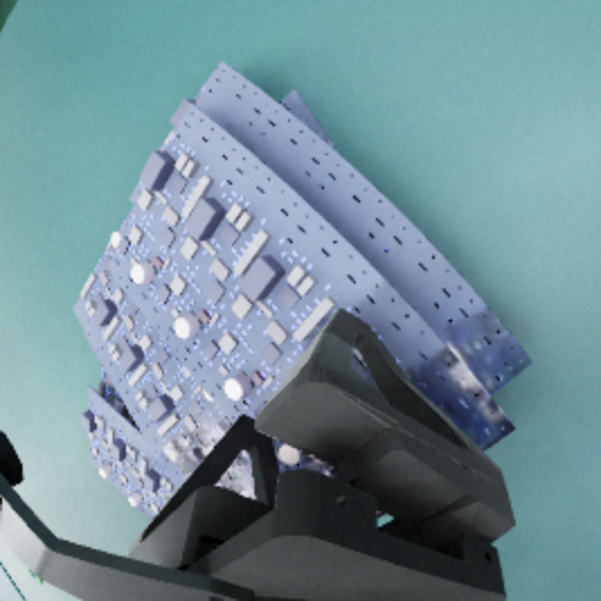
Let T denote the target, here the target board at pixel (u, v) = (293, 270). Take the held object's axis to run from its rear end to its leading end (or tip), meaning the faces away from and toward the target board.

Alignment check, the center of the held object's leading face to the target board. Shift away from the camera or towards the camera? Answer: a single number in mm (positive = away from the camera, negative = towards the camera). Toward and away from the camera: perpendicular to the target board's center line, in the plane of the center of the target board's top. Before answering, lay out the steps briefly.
Leading end at (267, 326), target board at (293, 270)
Gap along the axis ≈ 17.3 mm
Pushed straight on, it lands at (287, 317)
Its miss has a component of 22.0 px away from the camera
Scale that way ≈ 1.92 px/mm
Offset = 22.0 / 1.92 = 11.5 mm
=> -11.5
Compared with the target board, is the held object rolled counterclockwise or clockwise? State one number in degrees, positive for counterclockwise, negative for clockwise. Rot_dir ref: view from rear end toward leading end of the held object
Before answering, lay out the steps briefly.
Across its leading end, its midline runs from (144, 192) to (415, 495)
Matched to the target board, that would run from (147, 187) to (410, 498)
So it's rolled about 2° counterclockwise
=> 2
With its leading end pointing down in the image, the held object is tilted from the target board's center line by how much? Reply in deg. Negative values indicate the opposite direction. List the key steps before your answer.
Leading end at (267, 326)
10 mm back along its center line: (253, 331)
If it were straight, that would be at (254, 332)
The difference has a component of 0.8 px up in the image
At about 2.47 px/mm, that's 0.8 / 2.47 = 0.3 mm
Its rear end leans asin(0.3 / 10) = 2° that way, so its leading end points down in the image
=> 2
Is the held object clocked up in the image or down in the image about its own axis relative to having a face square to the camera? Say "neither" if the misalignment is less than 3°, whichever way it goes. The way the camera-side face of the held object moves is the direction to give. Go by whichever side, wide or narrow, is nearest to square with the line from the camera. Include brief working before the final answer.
Across its leading end, its midline runs from (144, 192) to (415, 495)
Square to the camera, that would run from (190, 134) to (341, 518)
So it's rolled about 25° up in the image
=> Up
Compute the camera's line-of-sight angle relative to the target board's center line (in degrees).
30
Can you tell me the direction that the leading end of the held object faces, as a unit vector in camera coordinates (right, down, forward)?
[0.54, -0.30, 0.79]
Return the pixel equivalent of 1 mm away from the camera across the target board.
2.0
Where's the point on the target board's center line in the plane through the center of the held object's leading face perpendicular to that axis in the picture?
(273, 276)
